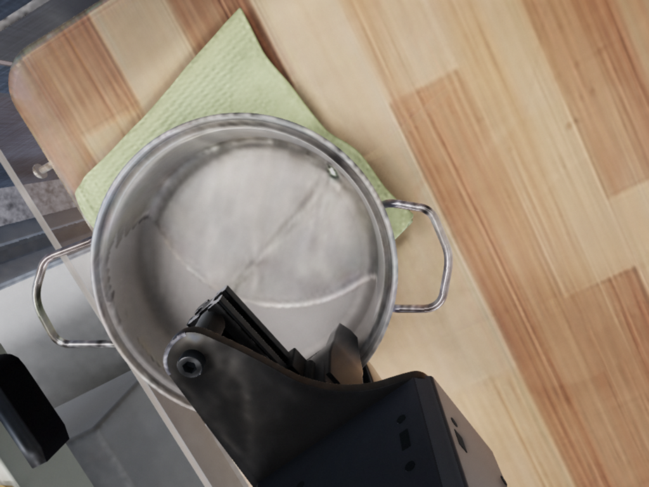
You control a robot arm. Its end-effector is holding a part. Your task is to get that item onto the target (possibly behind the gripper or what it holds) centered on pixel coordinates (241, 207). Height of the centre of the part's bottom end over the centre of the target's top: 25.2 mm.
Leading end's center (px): [259, 258]
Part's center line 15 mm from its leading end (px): [250, 264]
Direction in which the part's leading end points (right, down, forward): [0.07, -0.12, 0.99]
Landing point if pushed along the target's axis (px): [271, 243]
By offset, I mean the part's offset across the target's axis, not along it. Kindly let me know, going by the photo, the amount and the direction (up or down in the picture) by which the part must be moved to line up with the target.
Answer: Up, 14.9 mm
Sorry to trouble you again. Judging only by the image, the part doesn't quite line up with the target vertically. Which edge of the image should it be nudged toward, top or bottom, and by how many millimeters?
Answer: Top, 14.9 mm
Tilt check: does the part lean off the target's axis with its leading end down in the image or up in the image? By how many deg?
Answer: 5° down
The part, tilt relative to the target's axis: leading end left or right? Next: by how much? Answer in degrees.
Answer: 1° left
